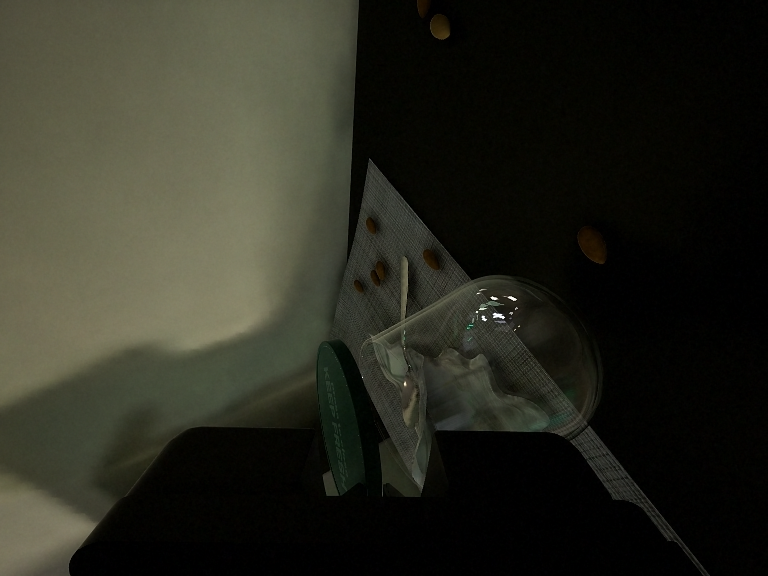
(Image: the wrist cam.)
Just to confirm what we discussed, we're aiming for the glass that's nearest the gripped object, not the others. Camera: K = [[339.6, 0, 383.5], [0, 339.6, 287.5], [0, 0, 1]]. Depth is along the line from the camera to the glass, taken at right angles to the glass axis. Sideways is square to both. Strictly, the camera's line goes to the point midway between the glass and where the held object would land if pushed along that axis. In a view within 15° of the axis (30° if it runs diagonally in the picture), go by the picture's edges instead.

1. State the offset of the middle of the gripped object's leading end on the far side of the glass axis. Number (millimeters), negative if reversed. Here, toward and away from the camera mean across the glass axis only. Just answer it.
31.0

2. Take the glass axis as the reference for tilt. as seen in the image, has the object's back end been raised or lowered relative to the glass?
it's been raised.

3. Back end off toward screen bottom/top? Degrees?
Toward screen top, 10.8°

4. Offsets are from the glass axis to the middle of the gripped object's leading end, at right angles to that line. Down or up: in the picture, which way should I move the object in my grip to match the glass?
down

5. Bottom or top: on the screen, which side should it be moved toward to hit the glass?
bottom

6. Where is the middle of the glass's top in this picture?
[394, 413]

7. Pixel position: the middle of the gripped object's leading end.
[348, 423]

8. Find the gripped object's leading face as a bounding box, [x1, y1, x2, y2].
[327, 338, 382, 520]

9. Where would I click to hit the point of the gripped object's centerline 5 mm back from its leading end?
[339, 425]

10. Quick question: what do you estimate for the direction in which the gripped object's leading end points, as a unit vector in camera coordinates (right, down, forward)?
[0.92, -0.11, 0.39]

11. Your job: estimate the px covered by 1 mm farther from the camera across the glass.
0.8

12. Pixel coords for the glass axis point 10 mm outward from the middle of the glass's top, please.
[375, 423]

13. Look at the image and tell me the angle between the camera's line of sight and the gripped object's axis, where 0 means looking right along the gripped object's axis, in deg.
76.6

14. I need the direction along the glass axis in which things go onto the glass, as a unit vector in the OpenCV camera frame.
[0.85, -0.28, 0.44]

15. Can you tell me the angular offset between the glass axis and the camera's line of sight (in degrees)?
70.1

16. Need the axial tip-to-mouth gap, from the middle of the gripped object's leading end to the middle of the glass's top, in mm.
13.6

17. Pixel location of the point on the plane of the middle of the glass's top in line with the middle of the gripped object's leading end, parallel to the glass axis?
[371, 411]
